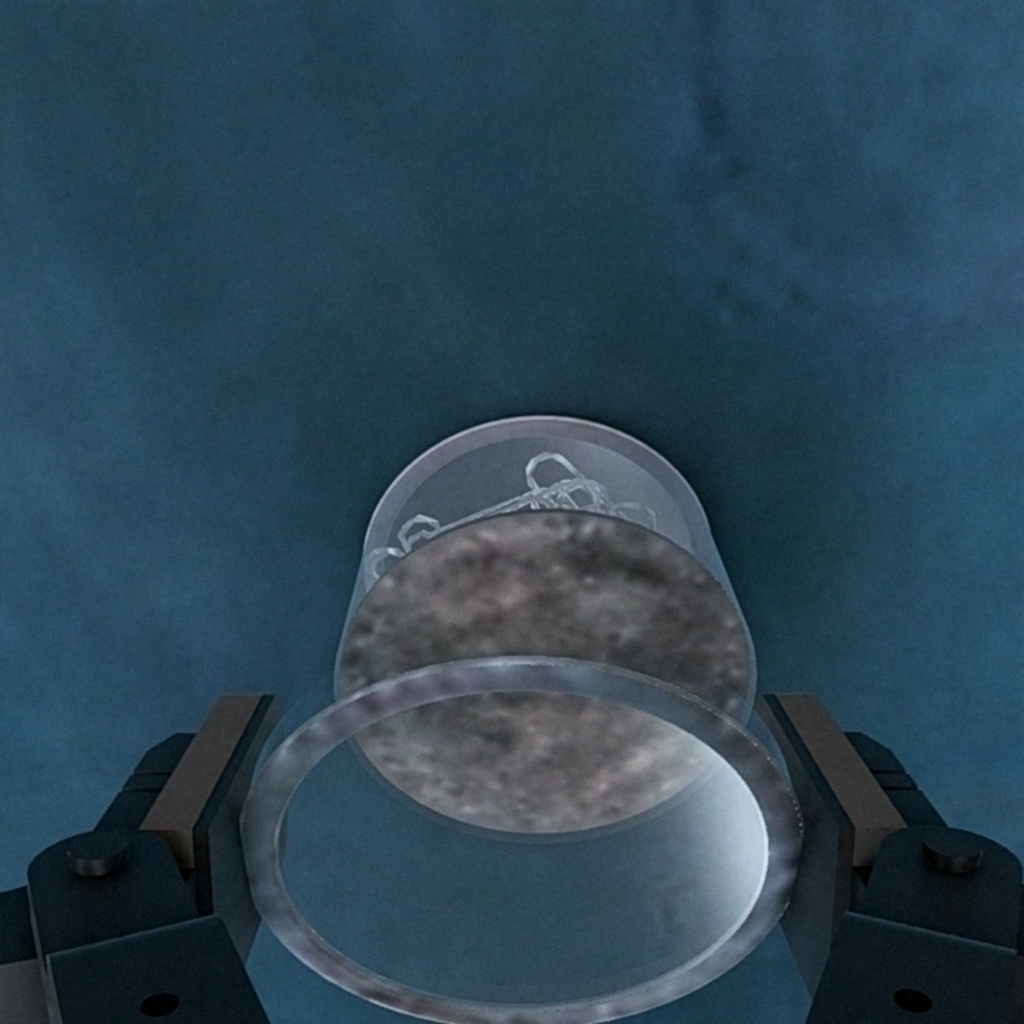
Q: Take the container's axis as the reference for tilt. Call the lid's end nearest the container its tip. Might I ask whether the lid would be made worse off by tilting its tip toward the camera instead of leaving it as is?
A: Yes
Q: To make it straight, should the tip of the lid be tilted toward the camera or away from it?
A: The tip should be tilted 4.0° away from the camera.
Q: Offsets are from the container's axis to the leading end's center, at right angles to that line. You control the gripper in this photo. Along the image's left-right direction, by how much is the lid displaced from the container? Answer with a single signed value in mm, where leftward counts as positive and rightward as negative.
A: +3.8 mm
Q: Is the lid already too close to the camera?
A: Yes
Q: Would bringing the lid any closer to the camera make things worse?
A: Yes
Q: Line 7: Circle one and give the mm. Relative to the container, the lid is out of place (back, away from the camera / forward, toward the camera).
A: Forward, toward the camera, 8.3 mm
